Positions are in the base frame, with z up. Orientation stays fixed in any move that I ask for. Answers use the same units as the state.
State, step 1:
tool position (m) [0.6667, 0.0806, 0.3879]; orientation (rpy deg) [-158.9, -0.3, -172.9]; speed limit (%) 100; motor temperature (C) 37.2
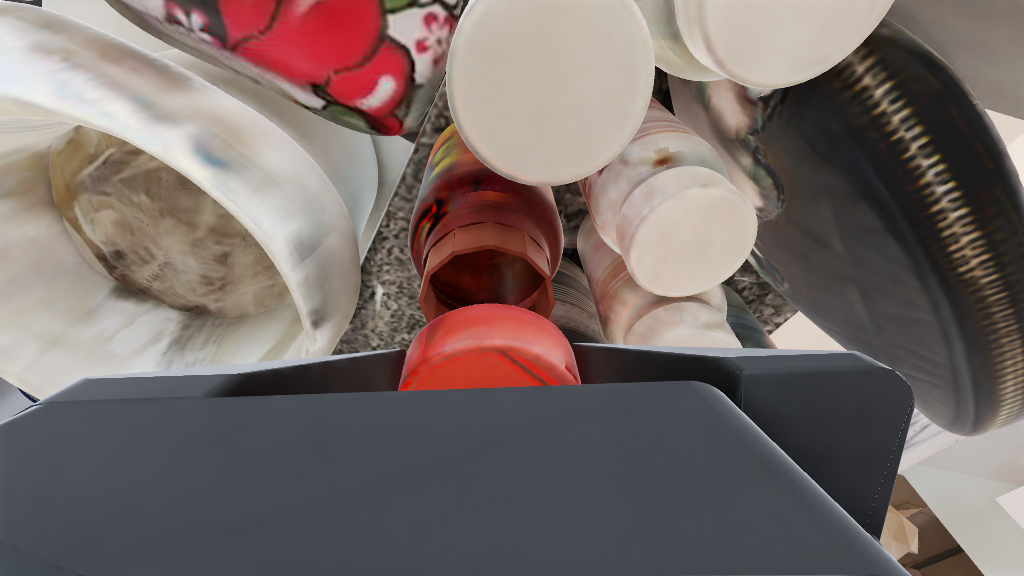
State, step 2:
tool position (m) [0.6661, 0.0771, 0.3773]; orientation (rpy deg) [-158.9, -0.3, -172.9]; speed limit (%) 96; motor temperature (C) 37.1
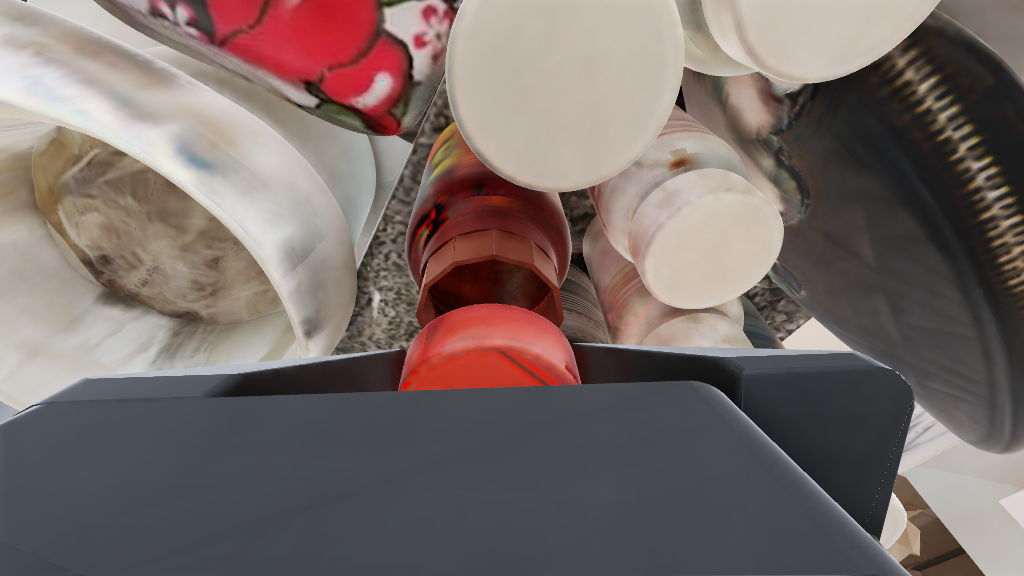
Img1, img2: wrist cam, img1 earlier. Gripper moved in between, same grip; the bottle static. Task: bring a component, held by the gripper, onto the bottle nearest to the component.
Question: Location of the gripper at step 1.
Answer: [0.6667, 0.0806, 0.3879]

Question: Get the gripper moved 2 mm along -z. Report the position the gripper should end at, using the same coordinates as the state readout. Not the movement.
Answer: [0.6661, 0.0771, 0.3753]

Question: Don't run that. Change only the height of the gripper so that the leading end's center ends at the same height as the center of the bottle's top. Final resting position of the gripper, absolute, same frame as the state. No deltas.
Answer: [0.6661, 0.0771, 0.3680]

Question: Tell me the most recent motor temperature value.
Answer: 37.1 C
